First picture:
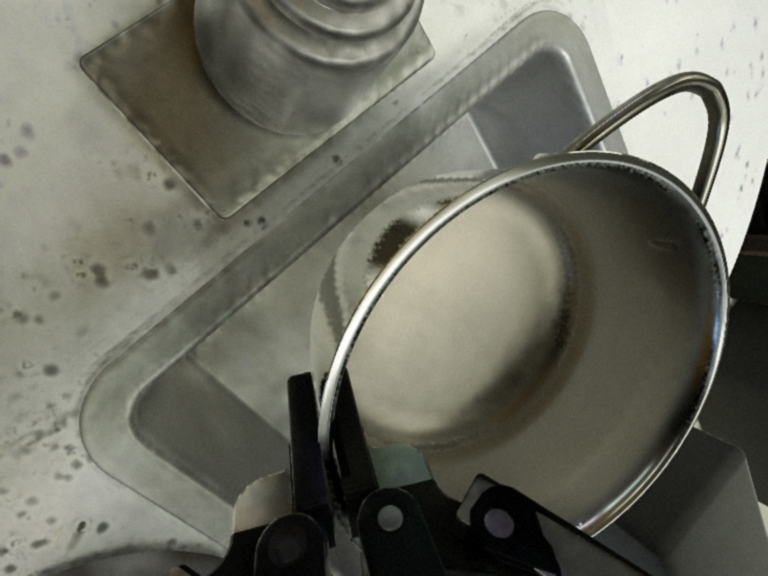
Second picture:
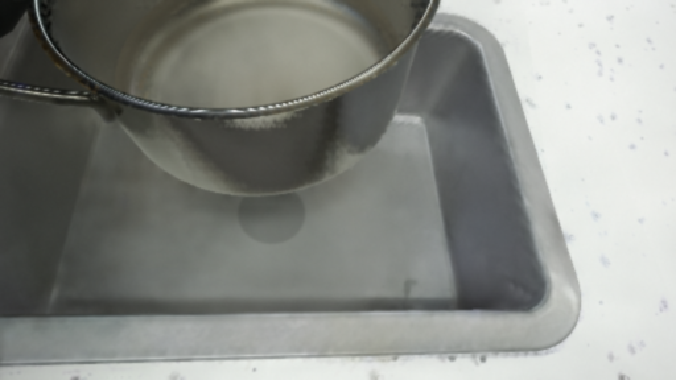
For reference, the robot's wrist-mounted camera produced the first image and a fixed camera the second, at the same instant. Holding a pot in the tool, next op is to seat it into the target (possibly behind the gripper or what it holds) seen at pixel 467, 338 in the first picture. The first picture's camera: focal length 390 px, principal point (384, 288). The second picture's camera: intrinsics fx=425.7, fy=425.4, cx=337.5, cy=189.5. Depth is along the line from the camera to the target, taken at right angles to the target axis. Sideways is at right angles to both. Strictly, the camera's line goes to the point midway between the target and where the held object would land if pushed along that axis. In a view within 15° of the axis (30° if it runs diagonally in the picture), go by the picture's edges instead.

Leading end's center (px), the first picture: (450, 319)
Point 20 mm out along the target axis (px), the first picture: (496, 353)
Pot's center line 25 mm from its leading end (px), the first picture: (483, 344)
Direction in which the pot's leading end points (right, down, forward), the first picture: [-0.31, -0.30, 0.90]
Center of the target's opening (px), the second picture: (273, 132)
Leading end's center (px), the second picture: (267, 85)
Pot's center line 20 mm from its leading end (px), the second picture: (260, 51)
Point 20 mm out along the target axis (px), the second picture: (275, 103)
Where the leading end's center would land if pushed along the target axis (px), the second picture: (267, 97)
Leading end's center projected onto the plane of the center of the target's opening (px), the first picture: (440, 314)
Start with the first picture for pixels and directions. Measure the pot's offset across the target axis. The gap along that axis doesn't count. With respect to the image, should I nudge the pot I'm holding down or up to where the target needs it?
down
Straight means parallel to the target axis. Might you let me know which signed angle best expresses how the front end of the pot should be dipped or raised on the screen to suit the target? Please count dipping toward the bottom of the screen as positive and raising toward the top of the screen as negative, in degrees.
+8°
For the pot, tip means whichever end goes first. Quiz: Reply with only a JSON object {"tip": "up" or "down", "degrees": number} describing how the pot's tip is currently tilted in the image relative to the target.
{"tip": "up", "degrees": 8}
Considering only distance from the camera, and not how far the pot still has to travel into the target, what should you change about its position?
Move it farther from the camera
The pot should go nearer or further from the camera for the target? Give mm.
Further, 19.5 mm.
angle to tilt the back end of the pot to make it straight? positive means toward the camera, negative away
-2°
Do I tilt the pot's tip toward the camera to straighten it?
Yes.
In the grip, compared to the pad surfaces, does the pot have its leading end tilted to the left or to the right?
Left
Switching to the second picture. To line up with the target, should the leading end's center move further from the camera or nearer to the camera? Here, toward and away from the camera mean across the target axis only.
Nearer
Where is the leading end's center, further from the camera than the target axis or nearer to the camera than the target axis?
Further
